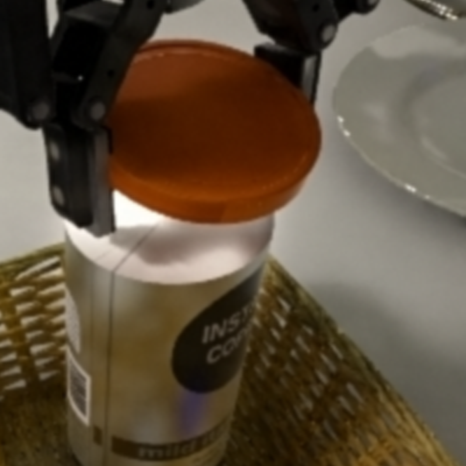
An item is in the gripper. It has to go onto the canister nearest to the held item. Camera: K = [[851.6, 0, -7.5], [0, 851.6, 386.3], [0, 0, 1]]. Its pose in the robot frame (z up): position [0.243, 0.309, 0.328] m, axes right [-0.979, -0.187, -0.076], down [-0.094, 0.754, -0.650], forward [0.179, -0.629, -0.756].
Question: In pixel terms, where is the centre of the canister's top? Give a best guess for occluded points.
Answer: [167, 213]
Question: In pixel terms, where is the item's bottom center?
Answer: [193, 138]
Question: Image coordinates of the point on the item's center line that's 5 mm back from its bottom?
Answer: [197, 125]
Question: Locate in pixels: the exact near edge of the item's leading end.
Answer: [182, 221]
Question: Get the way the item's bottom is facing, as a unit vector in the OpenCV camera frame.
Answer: [-0.07, 0.53, 0.84]
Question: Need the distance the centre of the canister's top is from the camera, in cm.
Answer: 31.1 cm
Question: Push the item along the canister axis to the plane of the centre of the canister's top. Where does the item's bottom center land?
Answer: [185, 211]
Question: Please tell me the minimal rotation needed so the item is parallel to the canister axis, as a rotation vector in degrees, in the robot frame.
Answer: [7, 10, 0]
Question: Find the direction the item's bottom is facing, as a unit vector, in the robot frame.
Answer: [0.17, -0.12, -0.98]
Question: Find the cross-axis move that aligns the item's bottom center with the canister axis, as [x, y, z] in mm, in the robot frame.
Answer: [5.9, 1.8, 0.0]
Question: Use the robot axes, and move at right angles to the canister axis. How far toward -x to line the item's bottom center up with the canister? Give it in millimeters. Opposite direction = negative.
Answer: -5.9
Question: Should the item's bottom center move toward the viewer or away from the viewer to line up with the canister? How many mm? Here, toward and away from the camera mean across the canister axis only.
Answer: toward, 1.9 mm
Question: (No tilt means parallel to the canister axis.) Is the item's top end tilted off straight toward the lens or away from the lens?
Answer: Toward the lens, 7 degrees.
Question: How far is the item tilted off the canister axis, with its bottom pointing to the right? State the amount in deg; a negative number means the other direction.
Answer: -10
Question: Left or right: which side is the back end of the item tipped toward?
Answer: Right
